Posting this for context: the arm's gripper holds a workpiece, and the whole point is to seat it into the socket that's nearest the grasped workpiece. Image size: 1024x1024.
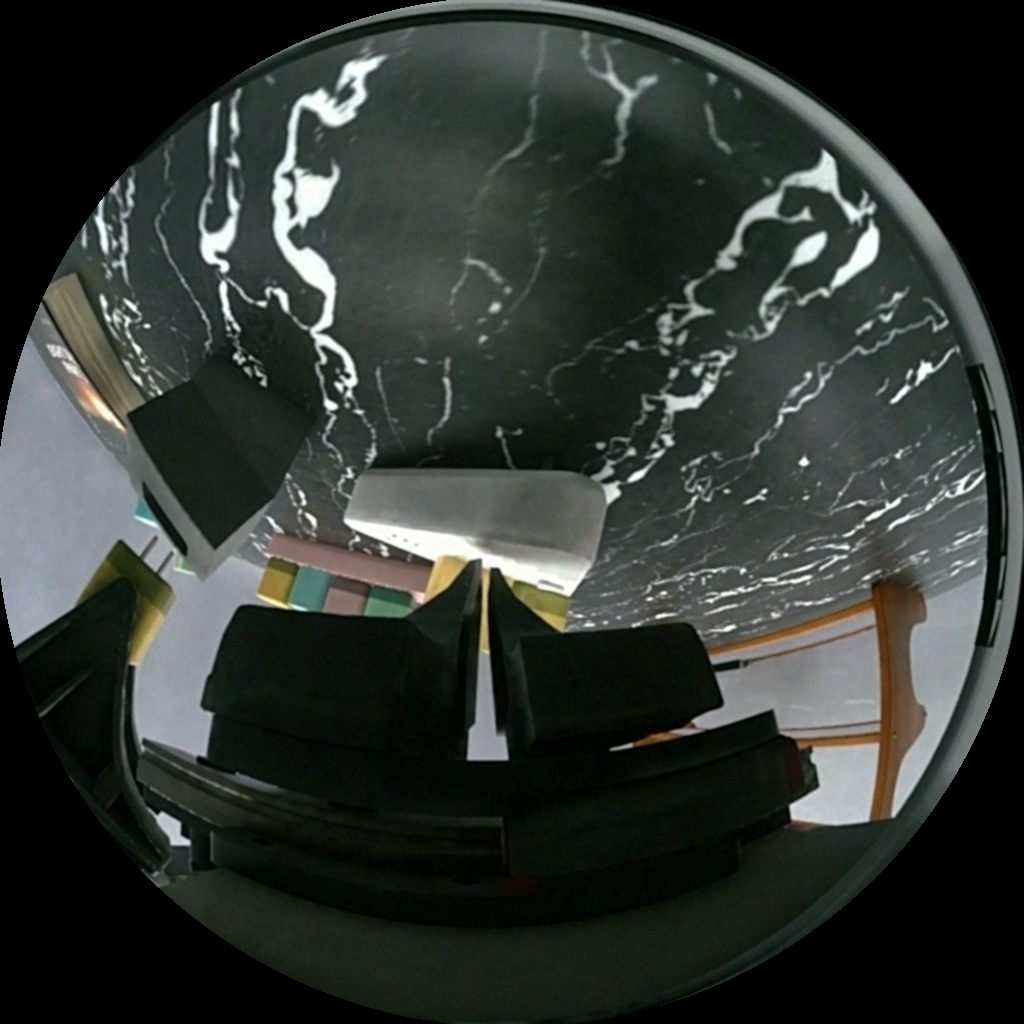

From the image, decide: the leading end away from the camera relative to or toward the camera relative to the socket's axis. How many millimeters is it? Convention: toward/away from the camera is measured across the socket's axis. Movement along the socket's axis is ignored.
Hard to tell from this view: somewhere between 4.0 mm away and 16.0 mm away. I'd look again from closer, or from another side.
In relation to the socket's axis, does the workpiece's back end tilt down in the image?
Yes
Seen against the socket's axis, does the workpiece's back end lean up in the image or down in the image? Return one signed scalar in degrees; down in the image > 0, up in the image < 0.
10
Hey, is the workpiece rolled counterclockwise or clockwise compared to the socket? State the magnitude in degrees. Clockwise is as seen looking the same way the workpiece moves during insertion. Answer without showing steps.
Counterclockwise, 6 deg
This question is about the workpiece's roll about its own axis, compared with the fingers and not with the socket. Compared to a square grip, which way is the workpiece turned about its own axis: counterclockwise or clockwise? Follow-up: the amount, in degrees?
Counterclockwise, 8 deg
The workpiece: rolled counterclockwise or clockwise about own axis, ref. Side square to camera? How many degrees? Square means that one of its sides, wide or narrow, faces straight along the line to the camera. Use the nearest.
Counterclockwise, 17 deg
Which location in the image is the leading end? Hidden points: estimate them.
[165, 544]
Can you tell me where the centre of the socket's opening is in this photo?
[163, 520]
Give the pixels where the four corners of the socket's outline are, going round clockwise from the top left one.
[141, 476], [188, 544], [186, 559], [143, 498]
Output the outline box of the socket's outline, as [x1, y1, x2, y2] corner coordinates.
[141, 476, 188, 559]
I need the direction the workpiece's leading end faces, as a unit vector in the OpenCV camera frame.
[0.19, -0.69, 0.69]
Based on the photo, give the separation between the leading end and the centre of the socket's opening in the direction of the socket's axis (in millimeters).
4.3 mm
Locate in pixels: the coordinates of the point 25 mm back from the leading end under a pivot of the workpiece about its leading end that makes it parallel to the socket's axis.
[133, 575]
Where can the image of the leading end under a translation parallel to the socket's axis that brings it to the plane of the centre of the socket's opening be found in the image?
[170, 539]
